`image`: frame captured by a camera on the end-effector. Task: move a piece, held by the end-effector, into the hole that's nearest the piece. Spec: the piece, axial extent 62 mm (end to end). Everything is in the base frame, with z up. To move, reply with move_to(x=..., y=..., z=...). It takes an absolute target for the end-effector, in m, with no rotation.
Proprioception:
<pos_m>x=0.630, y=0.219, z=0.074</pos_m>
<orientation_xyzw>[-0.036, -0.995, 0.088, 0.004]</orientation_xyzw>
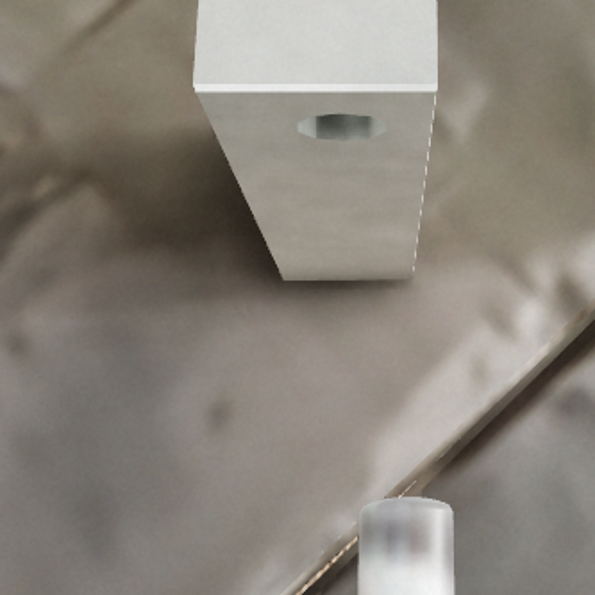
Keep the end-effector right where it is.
move_to(x=0.630, y=0.219, z=0.074)
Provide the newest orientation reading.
[-0.036, -0.995, 0.088, 0.004]
